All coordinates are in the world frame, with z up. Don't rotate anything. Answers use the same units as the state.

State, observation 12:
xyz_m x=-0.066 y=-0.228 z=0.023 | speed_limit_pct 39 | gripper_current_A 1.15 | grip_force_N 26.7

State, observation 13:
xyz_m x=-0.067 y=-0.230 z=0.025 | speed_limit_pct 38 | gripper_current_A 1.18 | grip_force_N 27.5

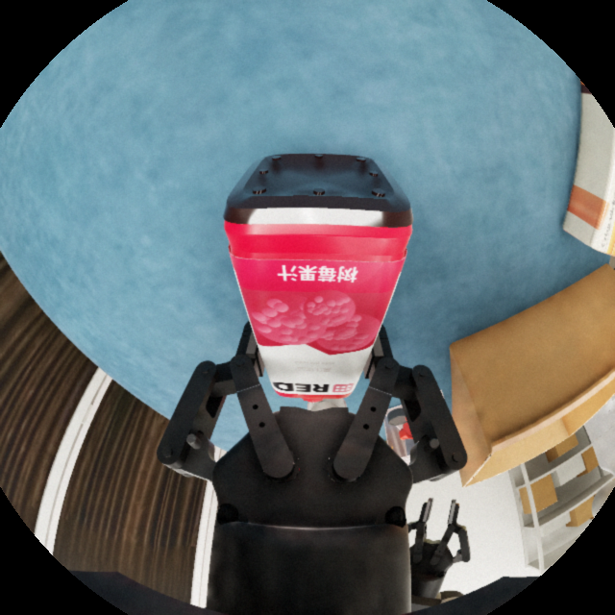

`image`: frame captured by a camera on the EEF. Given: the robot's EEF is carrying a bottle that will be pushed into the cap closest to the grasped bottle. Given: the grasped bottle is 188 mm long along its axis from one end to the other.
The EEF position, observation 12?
x=-0.066 y=-0.228 z=0.023
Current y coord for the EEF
-0.230
